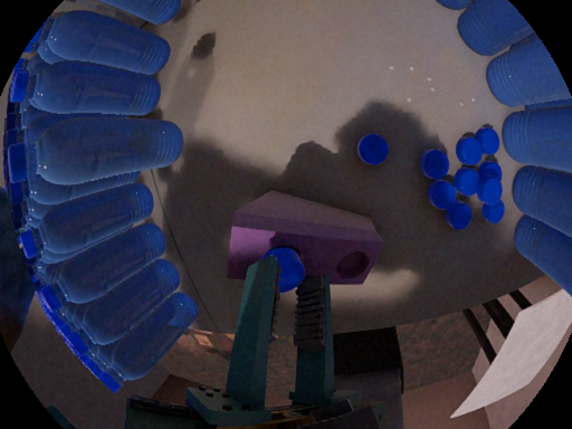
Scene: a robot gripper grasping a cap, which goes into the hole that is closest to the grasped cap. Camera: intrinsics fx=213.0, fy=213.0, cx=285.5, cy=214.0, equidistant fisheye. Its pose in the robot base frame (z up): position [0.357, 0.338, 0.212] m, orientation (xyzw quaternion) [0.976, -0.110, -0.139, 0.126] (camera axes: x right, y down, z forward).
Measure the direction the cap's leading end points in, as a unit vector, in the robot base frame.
[-0.43, 0.30, -0.85]
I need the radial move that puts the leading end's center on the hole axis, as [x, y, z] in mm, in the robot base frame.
[1.9, -3.5, -1.8]
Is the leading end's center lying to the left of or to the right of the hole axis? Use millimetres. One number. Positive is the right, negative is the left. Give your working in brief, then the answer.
Leading end at [279, 265], hole at [282, 261]
Gap along the axis ≈ 6.2 mm
Pushed straight in, it lands at [278, 259]
Its miss has a component of 3.9 px to the left
Scale that way ≈ 1.42 px/mm
Offset = 3.9 / 1.42 = 2.7 mm
Final answer: -2.7
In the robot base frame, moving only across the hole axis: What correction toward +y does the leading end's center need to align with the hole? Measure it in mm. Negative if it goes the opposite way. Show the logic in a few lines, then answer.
Move to the right ≈ 2.7 mm, along [0.93, -0.09, -0.35]
Move further from the camera ≈ 3.4 mm, along [-0.19, -0.95, -0.25]
y: 2.7 × -0.09 + 3.4 × -0.95 = -3.5 mm
Final answer: -3.5
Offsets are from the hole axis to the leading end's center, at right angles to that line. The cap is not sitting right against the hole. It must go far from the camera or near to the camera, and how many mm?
Far from the camera, by 3.4 mm.
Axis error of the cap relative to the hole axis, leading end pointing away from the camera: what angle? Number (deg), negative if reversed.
1
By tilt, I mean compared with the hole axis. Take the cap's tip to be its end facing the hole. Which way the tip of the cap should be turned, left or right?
It should be turned to the right.
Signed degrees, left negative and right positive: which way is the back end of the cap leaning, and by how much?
+8°
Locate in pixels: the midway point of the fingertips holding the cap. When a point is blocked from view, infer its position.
[289, 273]
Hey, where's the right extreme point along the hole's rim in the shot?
[303, 257]
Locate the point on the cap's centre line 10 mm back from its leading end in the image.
[283, 274]
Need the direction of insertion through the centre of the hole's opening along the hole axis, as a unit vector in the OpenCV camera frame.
[-0.14, -0.48, 0.86]
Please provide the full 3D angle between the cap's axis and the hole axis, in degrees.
8°
